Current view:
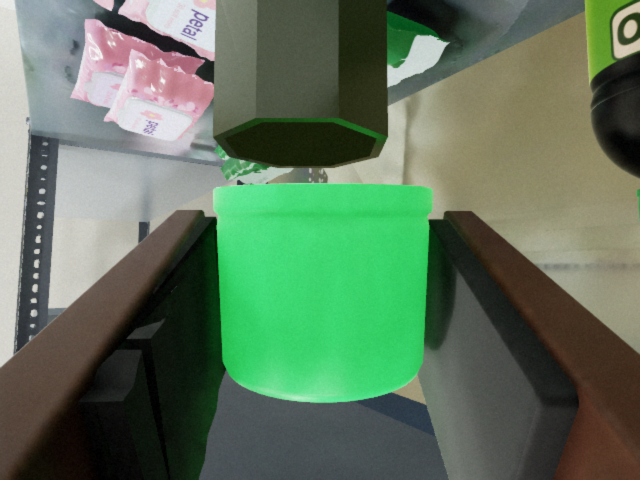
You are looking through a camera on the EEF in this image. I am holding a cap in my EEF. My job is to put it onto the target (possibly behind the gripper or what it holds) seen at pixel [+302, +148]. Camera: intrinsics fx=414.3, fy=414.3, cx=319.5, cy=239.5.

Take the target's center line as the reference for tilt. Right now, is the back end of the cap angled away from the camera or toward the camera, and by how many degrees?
Away from the camera, 8.5 degrees
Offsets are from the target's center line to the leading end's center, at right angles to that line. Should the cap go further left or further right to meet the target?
left
